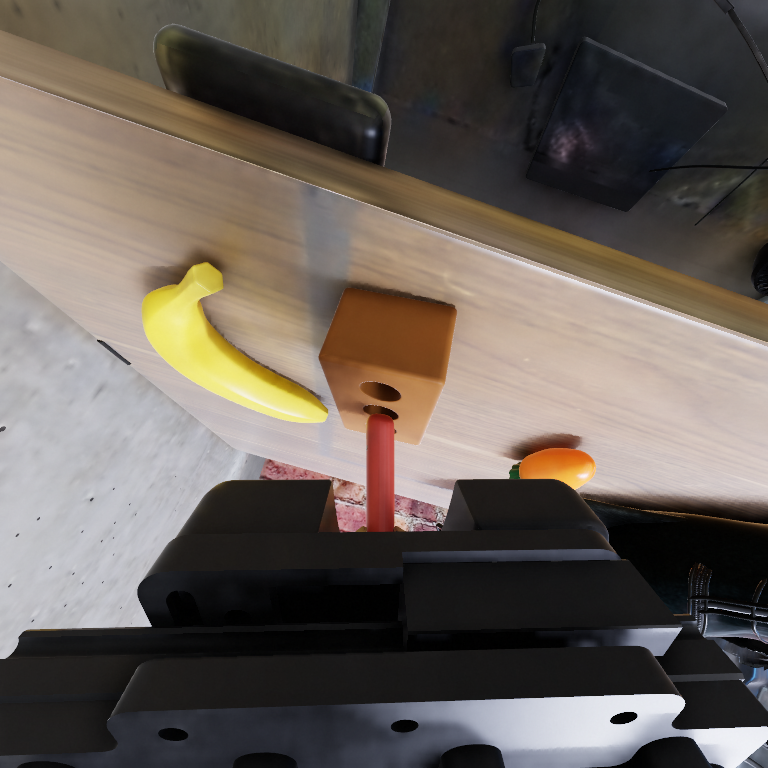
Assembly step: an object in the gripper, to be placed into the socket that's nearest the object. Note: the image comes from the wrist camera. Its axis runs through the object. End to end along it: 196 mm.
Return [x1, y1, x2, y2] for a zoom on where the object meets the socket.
[290, 380, 480, 570]
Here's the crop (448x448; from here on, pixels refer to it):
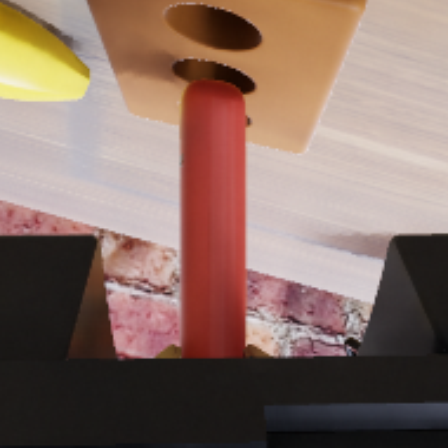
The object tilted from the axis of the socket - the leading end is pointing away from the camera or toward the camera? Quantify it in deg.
Toward, 5 deg
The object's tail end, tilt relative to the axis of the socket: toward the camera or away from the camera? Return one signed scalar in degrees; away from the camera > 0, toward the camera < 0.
+5
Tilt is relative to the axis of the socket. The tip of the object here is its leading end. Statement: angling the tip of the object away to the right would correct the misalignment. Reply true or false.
true
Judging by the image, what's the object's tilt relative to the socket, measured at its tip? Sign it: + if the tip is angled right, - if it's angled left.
-10°
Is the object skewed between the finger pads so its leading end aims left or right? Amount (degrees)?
Right, 4 deg
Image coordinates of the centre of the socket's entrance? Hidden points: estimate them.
[213, 77]
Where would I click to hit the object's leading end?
[212, 81]
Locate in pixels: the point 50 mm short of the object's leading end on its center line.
[194, 317]
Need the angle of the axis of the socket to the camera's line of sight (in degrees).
70 deg
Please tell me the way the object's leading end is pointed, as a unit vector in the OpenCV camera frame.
[0.07, -0.94, 0.35]
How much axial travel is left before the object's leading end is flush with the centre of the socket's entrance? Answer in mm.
2 mm
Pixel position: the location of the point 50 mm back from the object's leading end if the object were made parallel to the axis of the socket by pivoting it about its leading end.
[152, 310]
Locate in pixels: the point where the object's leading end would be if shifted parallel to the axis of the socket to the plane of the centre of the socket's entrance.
[214, 73]
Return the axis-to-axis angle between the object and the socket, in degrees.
11 deg
